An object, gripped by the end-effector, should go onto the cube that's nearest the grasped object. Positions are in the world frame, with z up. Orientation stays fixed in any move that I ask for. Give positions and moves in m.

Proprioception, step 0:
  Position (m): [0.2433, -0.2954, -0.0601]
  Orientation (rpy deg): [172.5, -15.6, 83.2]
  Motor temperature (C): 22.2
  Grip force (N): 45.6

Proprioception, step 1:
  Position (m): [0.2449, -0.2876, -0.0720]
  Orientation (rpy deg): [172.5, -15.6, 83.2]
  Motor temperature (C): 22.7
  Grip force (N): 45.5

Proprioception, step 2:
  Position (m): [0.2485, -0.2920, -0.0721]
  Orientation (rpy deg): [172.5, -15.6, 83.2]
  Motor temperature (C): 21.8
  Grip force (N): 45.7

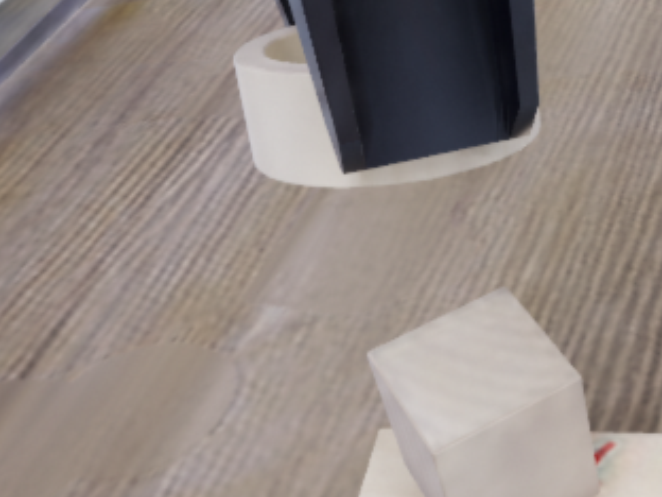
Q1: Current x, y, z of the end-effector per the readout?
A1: [0.2485, -0.2920, -0.0721]
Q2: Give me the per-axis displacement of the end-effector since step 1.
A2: [0.0036, -0.0044, -0.0001]
